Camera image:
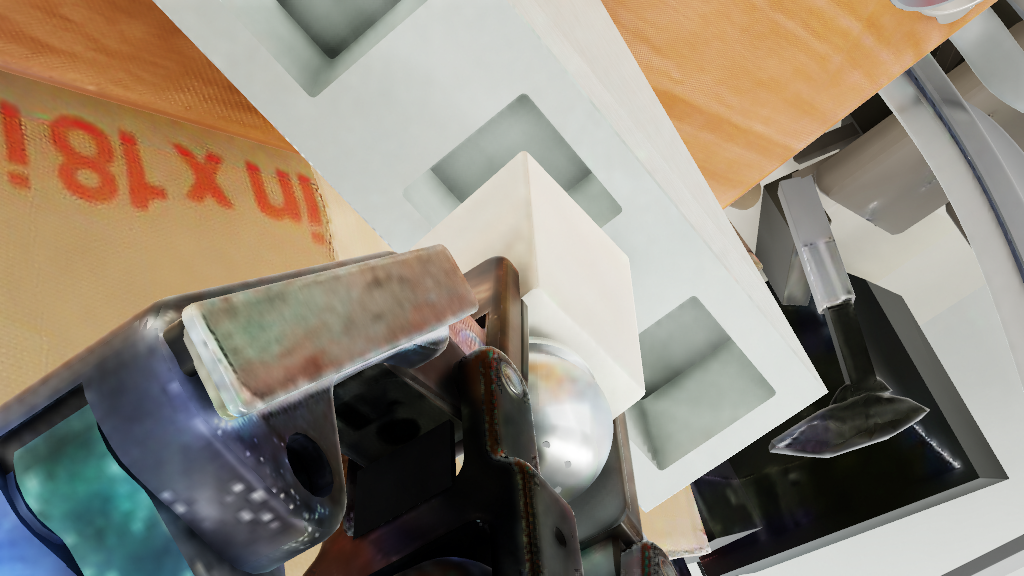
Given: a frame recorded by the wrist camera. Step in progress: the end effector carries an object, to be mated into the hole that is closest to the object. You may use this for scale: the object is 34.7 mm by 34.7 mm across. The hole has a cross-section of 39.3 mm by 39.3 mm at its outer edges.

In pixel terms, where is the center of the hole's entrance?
(512, 201)
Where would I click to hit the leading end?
(518, 255)
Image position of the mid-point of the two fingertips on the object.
(518, 358)
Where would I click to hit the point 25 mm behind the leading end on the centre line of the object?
(522, 307)
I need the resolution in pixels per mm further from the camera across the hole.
3.8
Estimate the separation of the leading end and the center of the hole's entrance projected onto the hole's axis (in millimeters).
33.3 mm
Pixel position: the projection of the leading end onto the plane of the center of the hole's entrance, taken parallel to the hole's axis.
(512, 200)
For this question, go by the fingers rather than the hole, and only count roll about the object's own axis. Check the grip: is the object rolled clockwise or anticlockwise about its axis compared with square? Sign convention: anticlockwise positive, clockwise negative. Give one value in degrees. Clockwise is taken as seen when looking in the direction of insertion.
+8
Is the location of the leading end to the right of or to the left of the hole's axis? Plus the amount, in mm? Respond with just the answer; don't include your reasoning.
right, 0.1 mm
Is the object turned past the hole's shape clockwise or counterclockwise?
counterclockwise
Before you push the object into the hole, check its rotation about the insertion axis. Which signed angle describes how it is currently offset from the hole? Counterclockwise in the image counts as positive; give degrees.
+3°
